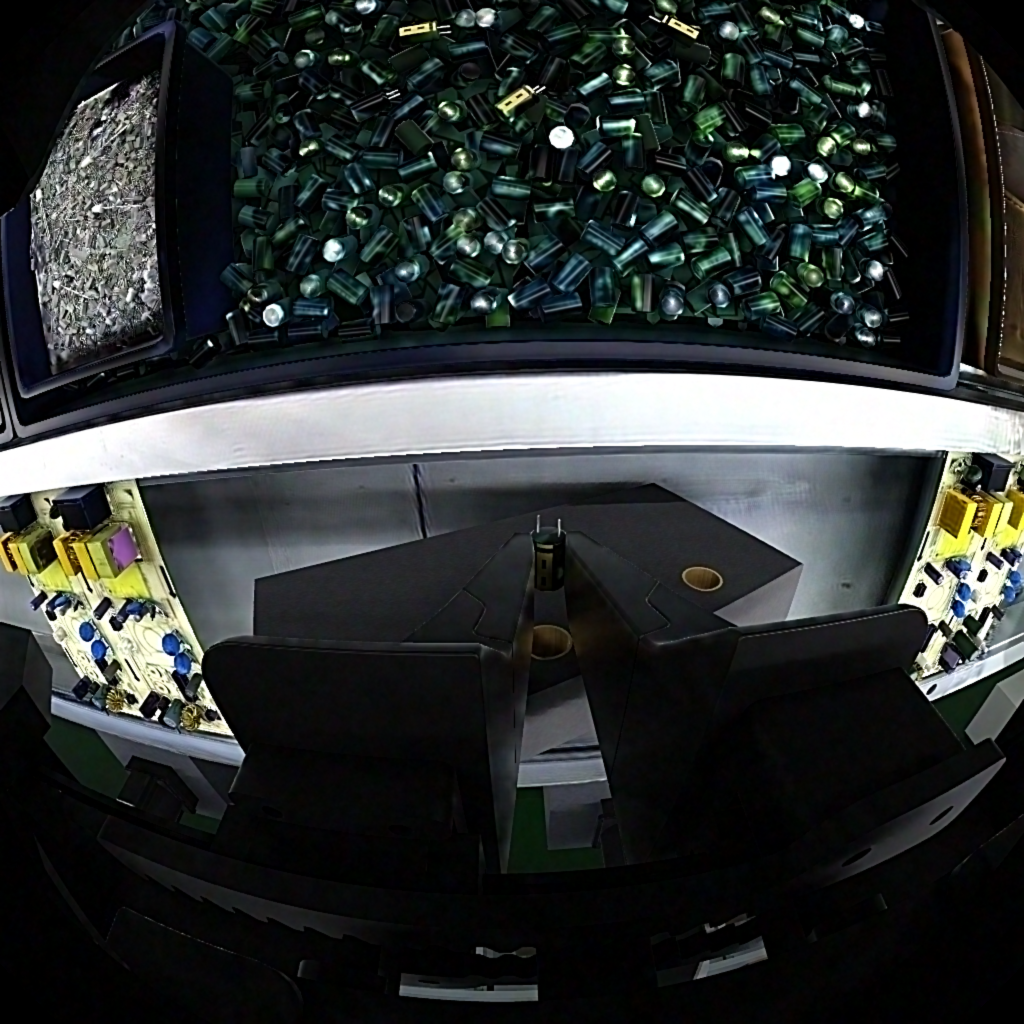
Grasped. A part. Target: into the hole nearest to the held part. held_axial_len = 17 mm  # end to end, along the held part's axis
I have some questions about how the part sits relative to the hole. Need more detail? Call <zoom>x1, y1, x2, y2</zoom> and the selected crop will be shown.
<zoom>430, 430, 660, 660</zoom>
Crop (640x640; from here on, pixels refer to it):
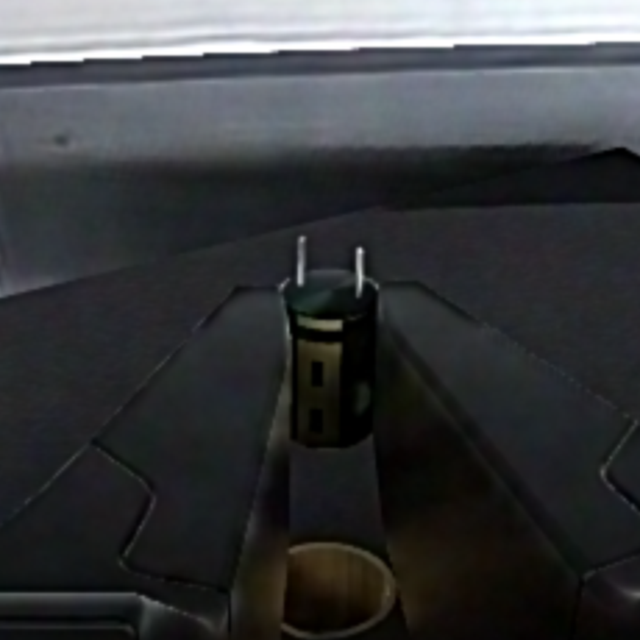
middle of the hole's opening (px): [324, 589]
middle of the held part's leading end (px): [327, 425]
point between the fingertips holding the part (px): [315, 341]
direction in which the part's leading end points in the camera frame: [0.02, 0.90, 0.43]
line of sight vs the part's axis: 56°
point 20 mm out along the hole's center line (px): [327, 404]
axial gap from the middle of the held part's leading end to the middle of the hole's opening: 14.8 mm
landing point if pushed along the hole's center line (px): [324, 557]
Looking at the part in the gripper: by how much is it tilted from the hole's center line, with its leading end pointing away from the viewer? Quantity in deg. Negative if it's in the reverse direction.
0
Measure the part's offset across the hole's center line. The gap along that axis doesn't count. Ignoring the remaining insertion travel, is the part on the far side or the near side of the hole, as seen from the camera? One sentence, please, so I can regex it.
It is on the far side.
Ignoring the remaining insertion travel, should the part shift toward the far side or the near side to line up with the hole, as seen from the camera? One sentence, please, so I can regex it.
It should shift toward the near side.
